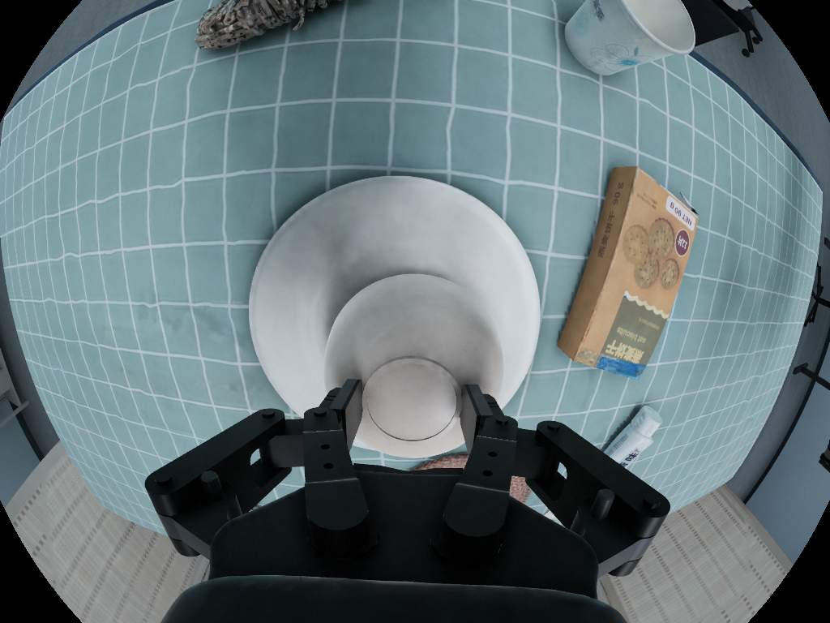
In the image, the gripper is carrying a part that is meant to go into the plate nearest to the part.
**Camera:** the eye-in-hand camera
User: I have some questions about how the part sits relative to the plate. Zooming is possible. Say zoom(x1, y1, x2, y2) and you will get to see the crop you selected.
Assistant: zoom(140, 60, 650, 570)
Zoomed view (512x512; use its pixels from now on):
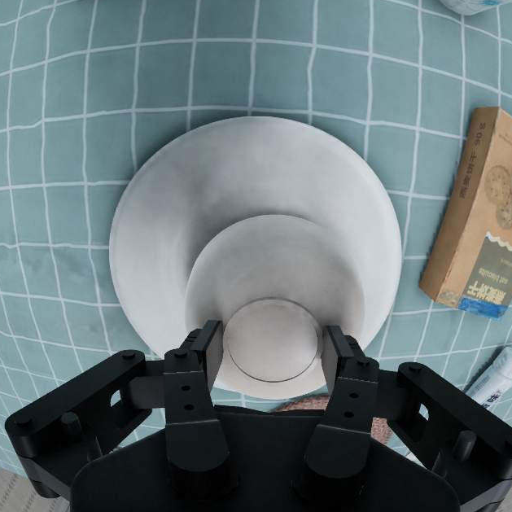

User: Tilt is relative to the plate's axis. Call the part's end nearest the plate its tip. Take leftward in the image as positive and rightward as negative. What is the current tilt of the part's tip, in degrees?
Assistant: -4°

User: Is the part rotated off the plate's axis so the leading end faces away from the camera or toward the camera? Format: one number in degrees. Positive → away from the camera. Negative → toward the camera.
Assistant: 7

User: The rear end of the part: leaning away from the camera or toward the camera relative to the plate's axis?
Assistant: toward

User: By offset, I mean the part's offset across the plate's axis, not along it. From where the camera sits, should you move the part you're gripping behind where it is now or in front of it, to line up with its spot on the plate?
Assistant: In front

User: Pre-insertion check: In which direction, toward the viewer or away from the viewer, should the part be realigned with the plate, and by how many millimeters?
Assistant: Toward the viewer, 16.9 mm
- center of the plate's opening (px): (256, 276)
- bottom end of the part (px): (274, 304)
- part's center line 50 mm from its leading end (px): (273, 339)
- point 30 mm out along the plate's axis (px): (257, 296)
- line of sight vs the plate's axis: 23°
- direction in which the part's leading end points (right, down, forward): [0.02, -0.20, 0.98]
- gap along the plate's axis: 9.9 mm
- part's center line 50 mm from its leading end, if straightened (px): (280, 349)
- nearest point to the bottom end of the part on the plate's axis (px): (257, 282)
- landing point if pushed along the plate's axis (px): (274, 297)
